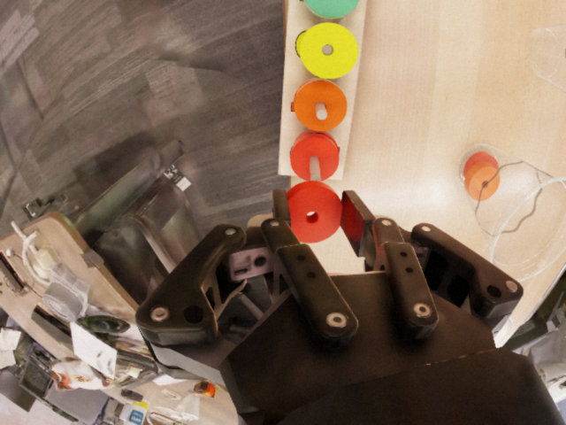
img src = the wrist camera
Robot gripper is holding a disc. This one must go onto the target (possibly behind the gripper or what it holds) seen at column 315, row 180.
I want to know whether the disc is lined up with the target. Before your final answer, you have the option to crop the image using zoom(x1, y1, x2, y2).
zoom(250, 160, 360, 270)
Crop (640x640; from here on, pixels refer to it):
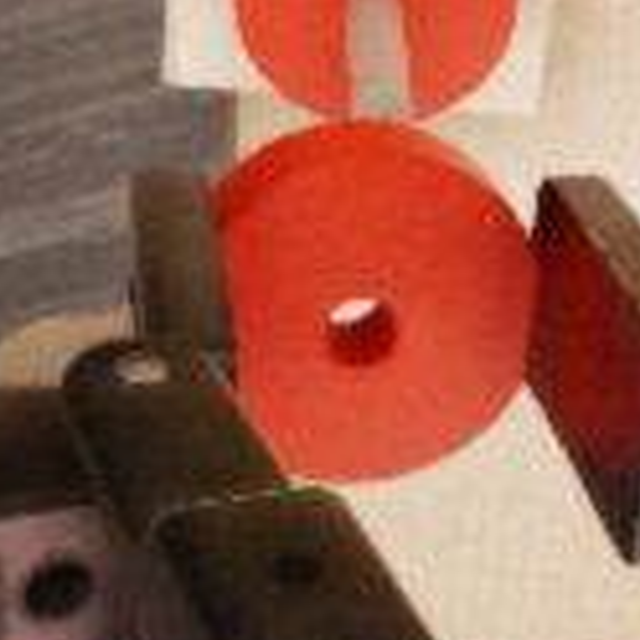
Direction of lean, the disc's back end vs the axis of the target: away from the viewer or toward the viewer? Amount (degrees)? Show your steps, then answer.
Leading end at (349, 283)
10 mm back along its center line: (367, 328)
If it were straight, that would be at (351, 339)
The difference has a component of 9.3 px toward the viewer
At about 8.29 px/mm, that's 9.3 / 8.29 = 1.1 mm
Its back end leans asin(1.1 / 10) = 6° that way, so its leading end points away from the viewer
So: Toward, 6°
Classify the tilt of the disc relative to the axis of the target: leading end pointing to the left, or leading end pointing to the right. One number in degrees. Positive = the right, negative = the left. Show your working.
Leading end at (349, 283)
10 mm back along its center line: (367, 328)
If it were straight, that would be at (351, 339)
The difference has a component of 16.7 px to the right
At about 10.13 px/mm, that's 16.7 / 10.13 = 1.6 mm
Its back end leans asin(1.6 / 10) = 9° that way, so its leading end points to the left
So: -9
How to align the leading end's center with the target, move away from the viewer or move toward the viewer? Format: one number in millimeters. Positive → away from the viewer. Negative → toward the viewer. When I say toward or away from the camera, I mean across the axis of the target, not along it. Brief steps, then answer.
Leading end at (349, 283), target at (380, 116)
Gap along the axis ≈ 20.4 mm
Pushed straight on, it lands at (346, 184)
Its miss has a component of 66.7 px away from the viewer
Scale that way ≈ 7.76 px/mm
Offset = 66.7 / 7.76 = 8.6 mm
So: -8.6
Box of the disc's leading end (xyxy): [173, 117, 521, 434]
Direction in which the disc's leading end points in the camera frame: [-0.09, -0.45, 0.89]
